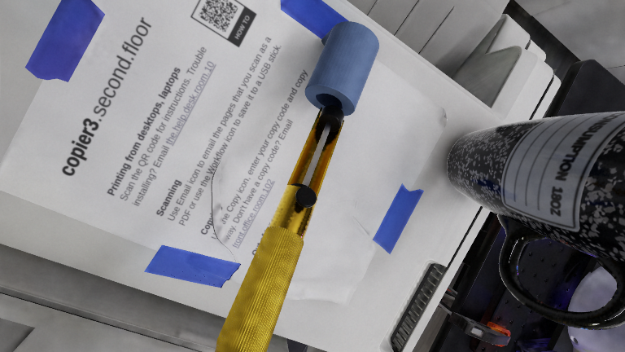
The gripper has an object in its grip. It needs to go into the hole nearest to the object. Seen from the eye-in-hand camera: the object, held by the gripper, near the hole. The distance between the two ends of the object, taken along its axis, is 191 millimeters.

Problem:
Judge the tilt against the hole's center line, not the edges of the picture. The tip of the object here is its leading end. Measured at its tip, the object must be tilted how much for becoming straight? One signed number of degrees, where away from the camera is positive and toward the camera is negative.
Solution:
-23°
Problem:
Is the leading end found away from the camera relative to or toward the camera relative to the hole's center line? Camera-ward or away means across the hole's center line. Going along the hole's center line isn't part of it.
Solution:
away
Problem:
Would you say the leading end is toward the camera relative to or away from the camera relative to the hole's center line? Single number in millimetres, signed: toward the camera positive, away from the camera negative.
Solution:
-4.4
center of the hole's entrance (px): [329, 101]
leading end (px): [332, 113]
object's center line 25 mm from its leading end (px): [322, 139]
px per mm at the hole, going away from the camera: 0.7
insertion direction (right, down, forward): [0.37, -0.90, 0.22]
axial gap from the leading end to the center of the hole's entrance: 4.9 mm
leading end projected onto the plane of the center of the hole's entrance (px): [335, 107]
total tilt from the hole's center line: 23°
